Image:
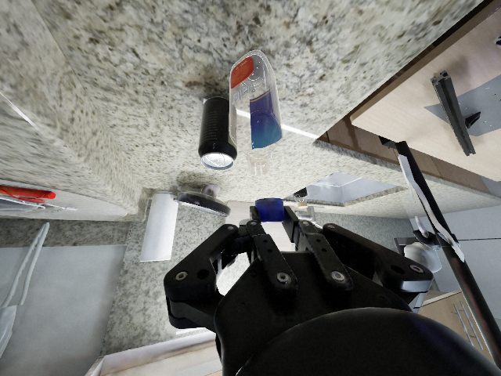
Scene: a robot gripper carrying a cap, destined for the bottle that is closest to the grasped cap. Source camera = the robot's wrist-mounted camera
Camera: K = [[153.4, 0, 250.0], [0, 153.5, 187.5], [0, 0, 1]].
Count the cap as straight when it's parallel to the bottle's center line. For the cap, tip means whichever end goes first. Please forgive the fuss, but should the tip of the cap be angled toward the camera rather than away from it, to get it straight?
No
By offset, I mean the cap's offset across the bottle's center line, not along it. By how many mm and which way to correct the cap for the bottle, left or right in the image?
7.8 mm left
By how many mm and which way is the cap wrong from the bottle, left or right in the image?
7.8 mm right
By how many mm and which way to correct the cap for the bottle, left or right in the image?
7.8 mm left
